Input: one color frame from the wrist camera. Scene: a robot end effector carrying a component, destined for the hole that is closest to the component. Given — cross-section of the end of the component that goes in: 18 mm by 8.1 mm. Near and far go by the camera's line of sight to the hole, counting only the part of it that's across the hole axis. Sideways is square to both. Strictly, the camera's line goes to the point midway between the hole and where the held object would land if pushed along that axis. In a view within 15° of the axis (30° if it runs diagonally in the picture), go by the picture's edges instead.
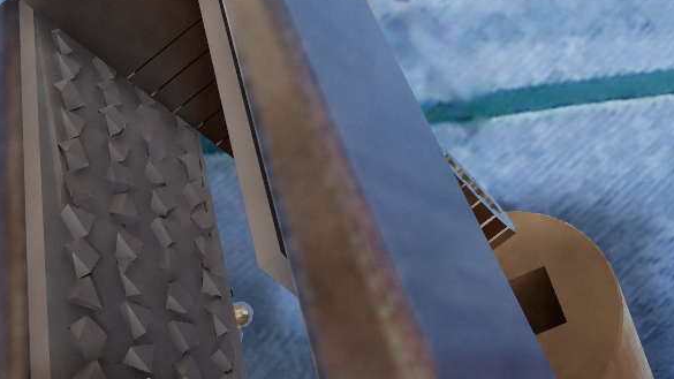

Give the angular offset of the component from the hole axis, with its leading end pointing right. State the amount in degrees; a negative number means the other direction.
+13
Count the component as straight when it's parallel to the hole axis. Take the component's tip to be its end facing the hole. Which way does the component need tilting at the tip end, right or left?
Left
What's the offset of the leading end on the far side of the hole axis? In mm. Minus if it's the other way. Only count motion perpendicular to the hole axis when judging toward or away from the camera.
-2
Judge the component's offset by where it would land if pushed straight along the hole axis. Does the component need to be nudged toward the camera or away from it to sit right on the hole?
Away from it
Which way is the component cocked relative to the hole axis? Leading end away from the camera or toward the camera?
Toward
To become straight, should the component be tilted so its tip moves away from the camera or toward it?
It should be tilted so its tip moves away from the camera.
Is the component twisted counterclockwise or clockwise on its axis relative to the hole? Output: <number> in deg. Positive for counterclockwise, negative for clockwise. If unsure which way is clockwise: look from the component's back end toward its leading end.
+7
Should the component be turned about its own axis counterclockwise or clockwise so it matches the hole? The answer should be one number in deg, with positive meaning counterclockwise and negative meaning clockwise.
-7
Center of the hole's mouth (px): (496, 317)
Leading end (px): (466, 262)
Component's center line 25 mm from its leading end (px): (366, 172)
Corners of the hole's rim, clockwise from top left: (429, 313), (544, 265), (567, 322), (445, 372)
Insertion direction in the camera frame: [0.29, 0.65, 0.70]
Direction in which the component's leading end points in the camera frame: [0.54, 0.61, 0.58]
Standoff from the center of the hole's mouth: 21 mm
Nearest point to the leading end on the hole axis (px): (458, 252)
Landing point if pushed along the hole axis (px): (504, 327)
